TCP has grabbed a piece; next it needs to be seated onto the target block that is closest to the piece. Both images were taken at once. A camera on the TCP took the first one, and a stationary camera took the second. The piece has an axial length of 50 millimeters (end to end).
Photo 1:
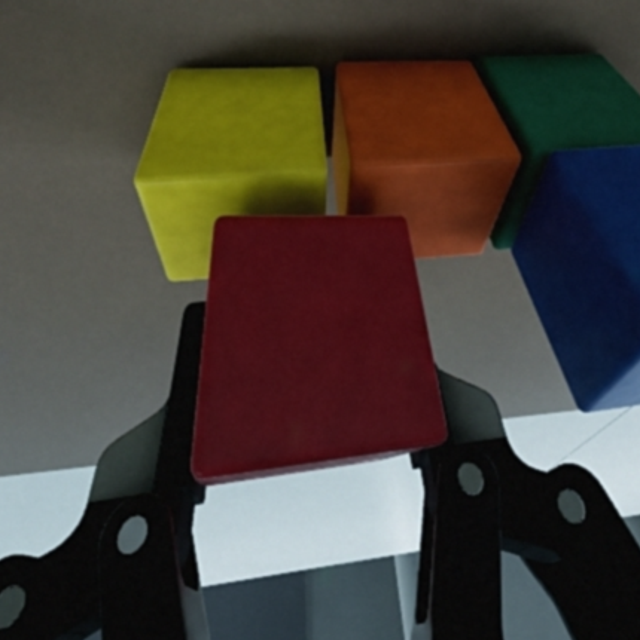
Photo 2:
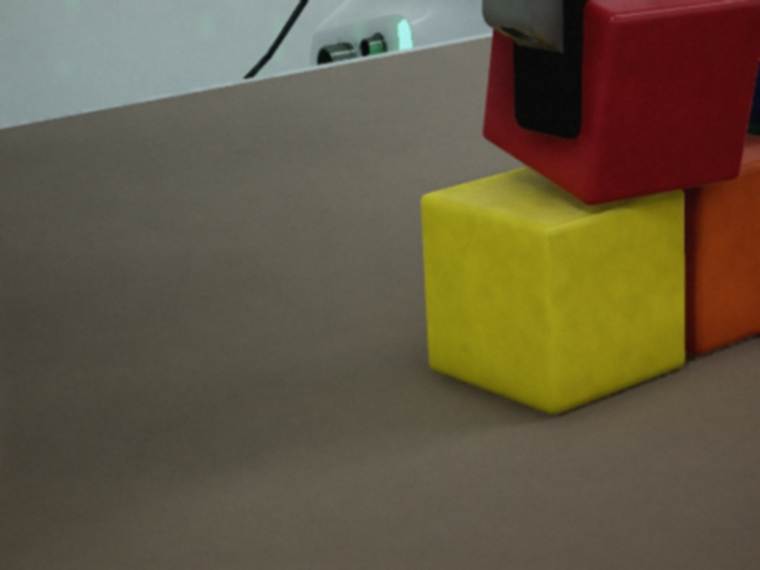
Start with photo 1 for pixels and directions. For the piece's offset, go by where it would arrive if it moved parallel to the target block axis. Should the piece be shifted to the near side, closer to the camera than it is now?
Yes
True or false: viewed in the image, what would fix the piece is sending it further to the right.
False
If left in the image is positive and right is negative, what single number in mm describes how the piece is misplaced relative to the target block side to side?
-17.9 mm
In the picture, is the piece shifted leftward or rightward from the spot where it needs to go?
It's shifted rightward.
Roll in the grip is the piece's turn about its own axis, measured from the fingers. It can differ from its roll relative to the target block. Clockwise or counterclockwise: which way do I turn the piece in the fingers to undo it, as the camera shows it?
counterclockwise
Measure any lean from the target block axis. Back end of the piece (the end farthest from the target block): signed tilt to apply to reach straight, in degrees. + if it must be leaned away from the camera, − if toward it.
-11°
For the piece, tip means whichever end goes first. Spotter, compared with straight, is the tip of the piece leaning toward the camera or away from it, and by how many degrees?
Toward the camera, 11°
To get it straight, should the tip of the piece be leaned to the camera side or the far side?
Lean it 11° to the far side.
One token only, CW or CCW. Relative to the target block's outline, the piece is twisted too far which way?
CW
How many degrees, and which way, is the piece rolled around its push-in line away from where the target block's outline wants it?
9° clockwise.
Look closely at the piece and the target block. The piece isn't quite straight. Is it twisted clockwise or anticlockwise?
clockwise
